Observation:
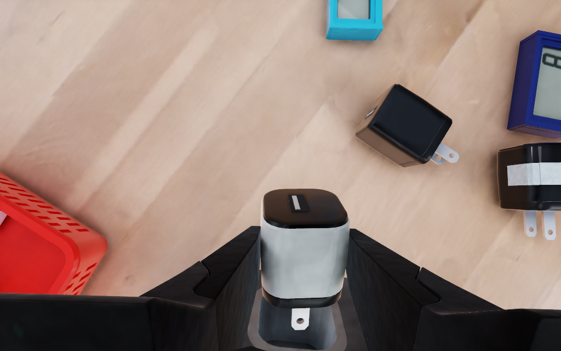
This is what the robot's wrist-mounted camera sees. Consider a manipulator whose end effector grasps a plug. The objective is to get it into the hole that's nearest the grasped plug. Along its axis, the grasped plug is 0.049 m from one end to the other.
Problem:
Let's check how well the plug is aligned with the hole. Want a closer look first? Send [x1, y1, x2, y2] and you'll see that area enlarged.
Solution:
[220, 131, 440, 351]
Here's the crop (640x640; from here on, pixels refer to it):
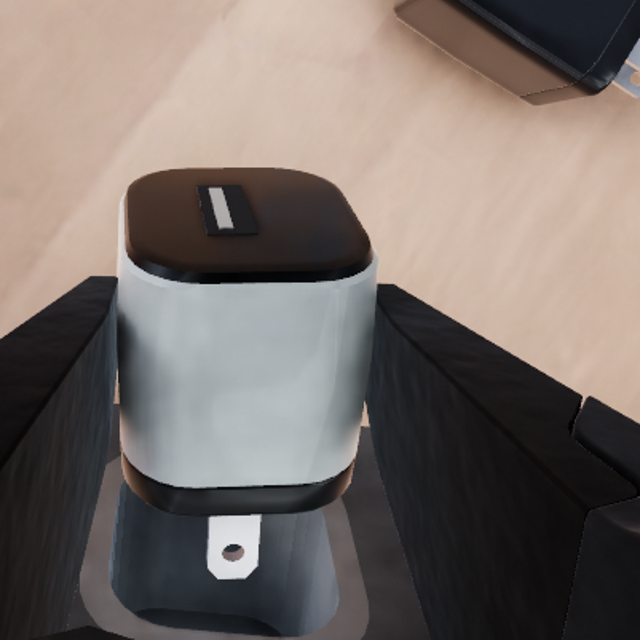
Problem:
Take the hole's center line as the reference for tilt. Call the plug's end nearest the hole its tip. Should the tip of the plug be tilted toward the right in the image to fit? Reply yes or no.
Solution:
no
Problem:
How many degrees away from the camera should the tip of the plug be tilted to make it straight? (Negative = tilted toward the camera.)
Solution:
-5°
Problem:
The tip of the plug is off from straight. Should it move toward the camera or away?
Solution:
toward
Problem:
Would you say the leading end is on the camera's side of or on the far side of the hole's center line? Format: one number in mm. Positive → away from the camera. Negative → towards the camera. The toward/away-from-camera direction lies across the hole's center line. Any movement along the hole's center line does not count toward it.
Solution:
-7
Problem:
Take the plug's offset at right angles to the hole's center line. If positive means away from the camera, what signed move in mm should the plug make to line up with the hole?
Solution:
+7 mm
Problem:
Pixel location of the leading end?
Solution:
[224, 535]
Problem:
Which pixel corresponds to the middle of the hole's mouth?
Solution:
[222, 539]
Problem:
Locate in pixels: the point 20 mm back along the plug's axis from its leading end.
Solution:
[231, 414]
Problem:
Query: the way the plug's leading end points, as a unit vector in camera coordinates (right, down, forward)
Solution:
[-0.02, 0.94, 0.34]
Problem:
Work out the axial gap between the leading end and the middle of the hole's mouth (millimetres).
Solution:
7
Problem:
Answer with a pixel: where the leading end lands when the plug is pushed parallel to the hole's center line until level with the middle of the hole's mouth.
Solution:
[219, 578]
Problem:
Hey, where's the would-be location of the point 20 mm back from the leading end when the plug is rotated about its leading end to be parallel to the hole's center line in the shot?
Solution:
[241, 408]
